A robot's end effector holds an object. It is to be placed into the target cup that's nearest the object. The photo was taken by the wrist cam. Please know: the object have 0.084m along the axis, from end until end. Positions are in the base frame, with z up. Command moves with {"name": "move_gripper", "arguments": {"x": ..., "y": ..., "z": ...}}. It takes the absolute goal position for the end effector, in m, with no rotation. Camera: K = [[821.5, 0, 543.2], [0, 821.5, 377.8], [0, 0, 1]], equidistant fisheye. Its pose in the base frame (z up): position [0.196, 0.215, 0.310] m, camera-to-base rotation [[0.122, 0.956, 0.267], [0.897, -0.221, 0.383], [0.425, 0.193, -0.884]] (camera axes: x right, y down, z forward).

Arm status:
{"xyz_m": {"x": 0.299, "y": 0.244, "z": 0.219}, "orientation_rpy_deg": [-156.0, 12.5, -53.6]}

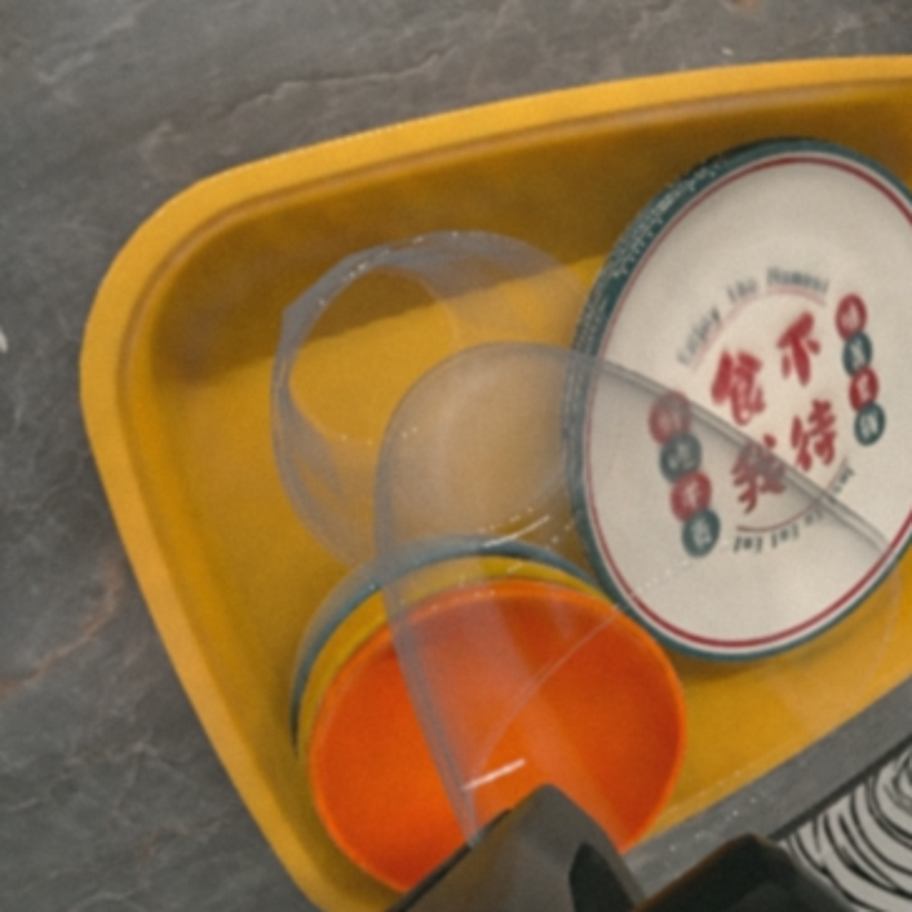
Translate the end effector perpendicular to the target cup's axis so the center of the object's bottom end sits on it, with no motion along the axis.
{"name": "move_gripper", "arguments": {"x": 0.296, "y": 0.242, "z": 0.219}}
